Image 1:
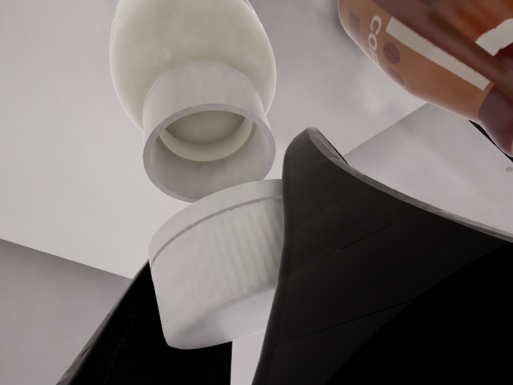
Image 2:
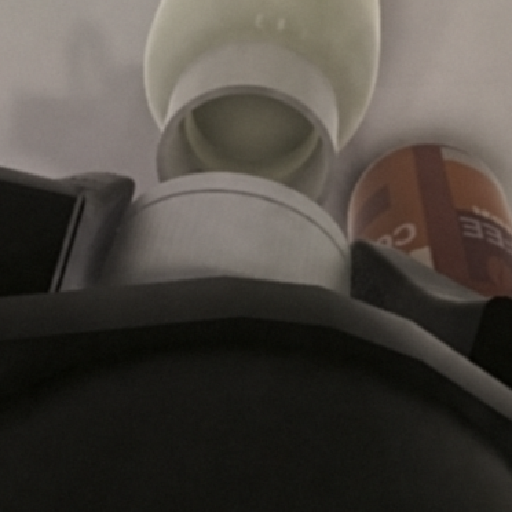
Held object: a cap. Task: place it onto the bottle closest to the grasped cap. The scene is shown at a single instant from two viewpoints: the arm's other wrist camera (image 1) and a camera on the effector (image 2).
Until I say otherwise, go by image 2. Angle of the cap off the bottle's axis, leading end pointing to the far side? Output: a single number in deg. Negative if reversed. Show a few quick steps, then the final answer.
If it were straight, the cap would be seen about 38° from end-on
It's seen about 50° from end-on
Its tail end leans 50 - 38 = 12° to the far side, so its leading end points to the near side
So: -12
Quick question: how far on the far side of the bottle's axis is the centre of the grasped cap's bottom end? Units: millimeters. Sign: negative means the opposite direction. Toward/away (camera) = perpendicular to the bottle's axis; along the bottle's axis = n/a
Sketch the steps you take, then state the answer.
Image 2: leading end at (232, 260), bottle at (246, 165)
Image 1: leading end at (240, 234), bottle at (212, 160)
Let g be the gap along the axis, d the offset away from image 2's camera, and s the offset to the right in image 2
s ≈ 0.0 mm
In image 2 it looks 15.4 mm out along the axis: 0.54 g + 0.84 d = 15.4
In image 1 it looks 3.4 mm across the axis (right is positive): 0.75 d + 0.66 s = 3.4
Solving: g = 21.5 mm, d = 4.5 mm
So: 4.5
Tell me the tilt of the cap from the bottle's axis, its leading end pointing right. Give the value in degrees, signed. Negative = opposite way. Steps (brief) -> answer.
Leading end at (232, 260)
10 mm back along its center line: (222, 312)
If it were straight, that would be at (226, 303)
The difference has a component of 2.6 px left
At about 6.56 px/mm, that's 2.6 / 6.56 = 0.4 mm
Its tail end leans asin(0.4 / 10) = 2° that way, so its leading end points right
So: 2
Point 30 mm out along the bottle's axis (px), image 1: (230, 264)
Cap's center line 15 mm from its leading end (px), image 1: (263, 301)
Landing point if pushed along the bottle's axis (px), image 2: (243, 185)
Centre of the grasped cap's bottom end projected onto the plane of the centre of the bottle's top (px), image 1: (226, 166)
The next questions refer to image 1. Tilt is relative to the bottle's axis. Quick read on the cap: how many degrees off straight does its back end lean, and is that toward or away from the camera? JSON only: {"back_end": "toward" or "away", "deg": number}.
{"back_end": "away", "deg": 9}
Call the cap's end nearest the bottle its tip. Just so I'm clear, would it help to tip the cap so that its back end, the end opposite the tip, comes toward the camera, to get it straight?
Yes
